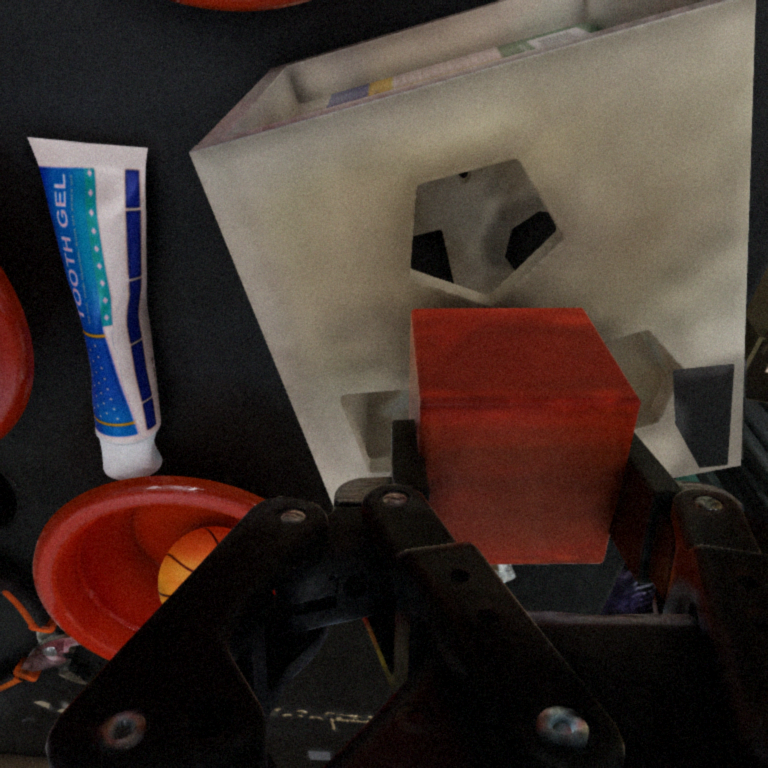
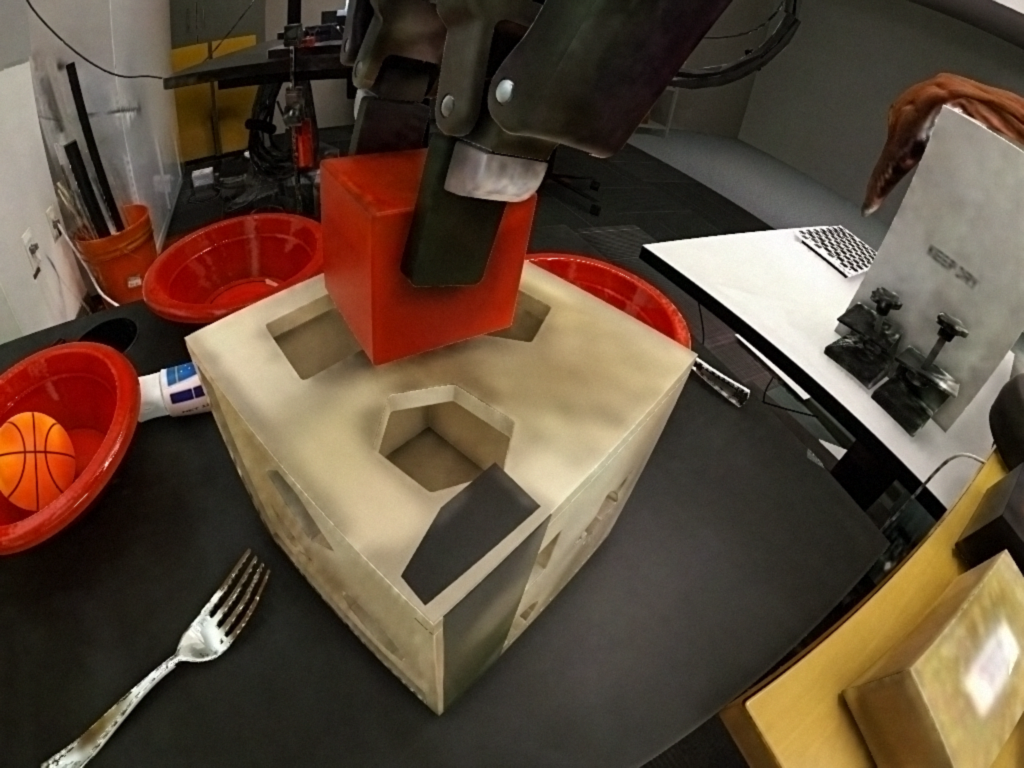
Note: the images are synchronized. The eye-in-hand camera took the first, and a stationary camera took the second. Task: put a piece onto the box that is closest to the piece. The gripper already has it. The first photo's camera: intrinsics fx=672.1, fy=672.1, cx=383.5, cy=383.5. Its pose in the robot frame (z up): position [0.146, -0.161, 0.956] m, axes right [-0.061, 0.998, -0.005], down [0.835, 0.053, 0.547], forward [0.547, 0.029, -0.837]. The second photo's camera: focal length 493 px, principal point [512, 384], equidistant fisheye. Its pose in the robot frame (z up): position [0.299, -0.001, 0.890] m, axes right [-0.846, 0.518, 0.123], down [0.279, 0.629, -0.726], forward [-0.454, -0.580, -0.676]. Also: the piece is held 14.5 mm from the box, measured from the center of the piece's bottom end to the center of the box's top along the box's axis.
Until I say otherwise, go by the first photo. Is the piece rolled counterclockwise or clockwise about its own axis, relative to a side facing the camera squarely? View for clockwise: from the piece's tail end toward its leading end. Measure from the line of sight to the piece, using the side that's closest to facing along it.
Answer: Clockwise
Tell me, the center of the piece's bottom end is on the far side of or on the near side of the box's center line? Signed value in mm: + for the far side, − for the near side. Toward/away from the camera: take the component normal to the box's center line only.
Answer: 6.8
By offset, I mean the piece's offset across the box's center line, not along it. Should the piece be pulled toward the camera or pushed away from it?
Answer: pulled
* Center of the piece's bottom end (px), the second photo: [414, 306]
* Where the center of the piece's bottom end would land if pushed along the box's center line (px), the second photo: [414, 341]
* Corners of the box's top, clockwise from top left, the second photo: [183, 338], [451, 222], [700, 353], [435, 628]
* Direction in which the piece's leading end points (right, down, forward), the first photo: [-0.01, -0.52, 0.85]
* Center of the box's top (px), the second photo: [443, 341]
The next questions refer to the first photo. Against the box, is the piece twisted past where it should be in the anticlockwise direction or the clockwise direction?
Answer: clockwise
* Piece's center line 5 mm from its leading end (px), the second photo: [415, 293]
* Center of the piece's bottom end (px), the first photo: [490, 383]
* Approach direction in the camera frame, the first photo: [0.00, -0.55, 0.84]
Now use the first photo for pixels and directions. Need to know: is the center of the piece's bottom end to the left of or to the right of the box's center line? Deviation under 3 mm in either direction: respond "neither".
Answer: Left
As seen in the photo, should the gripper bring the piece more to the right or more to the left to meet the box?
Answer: It should bring it more to the right.
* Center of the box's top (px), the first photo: [503, 331]
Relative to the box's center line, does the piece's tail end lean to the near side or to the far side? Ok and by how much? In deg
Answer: 1° to the near side
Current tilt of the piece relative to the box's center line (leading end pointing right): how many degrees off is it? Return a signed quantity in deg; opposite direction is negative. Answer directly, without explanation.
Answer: -1
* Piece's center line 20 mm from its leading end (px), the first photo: [501, 424]
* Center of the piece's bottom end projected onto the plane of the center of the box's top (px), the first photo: [484, 357]
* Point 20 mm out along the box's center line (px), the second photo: [445, 293]
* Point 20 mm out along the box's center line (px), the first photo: [514, 367]
